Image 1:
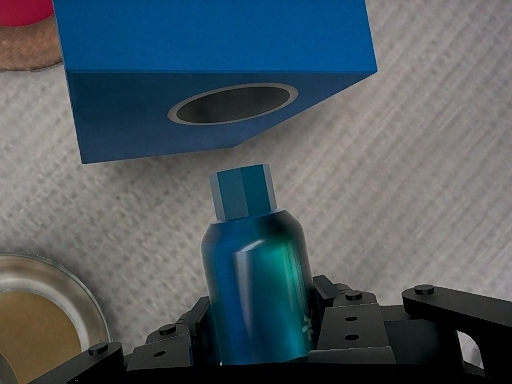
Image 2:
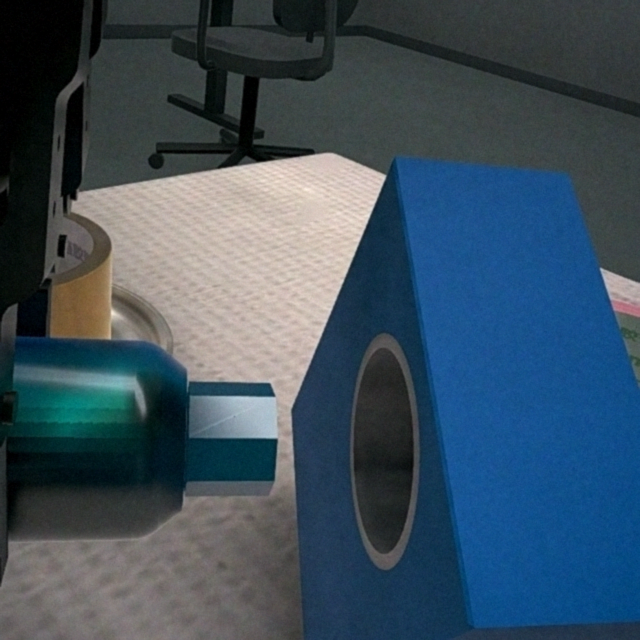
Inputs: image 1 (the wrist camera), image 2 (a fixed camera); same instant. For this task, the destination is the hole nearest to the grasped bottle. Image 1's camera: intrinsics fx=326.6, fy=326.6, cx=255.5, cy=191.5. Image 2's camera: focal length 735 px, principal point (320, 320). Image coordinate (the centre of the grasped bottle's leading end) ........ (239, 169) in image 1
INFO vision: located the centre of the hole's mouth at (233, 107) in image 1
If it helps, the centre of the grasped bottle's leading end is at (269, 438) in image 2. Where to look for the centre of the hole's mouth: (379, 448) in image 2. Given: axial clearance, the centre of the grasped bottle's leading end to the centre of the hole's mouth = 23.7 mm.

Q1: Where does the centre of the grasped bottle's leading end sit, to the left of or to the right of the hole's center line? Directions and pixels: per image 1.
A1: Left

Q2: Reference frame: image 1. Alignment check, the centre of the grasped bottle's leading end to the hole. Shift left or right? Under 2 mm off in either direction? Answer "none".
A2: Right

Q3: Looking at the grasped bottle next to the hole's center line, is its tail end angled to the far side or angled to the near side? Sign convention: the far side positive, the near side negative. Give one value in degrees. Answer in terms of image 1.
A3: 1
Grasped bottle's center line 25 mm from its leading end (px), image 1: (251, 234)
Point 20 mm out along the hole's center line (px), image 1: (243, 159)
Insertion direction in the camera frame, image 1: [-0.18, -0.98, 0.00]
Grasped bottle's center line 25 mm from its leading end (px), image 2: (148, 437)
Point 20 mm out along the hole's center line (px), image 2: (288, 447)
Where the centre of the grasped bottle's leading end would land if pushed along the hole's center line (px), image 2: (377, 440)
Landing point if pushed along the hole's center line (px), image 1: (227, 108)
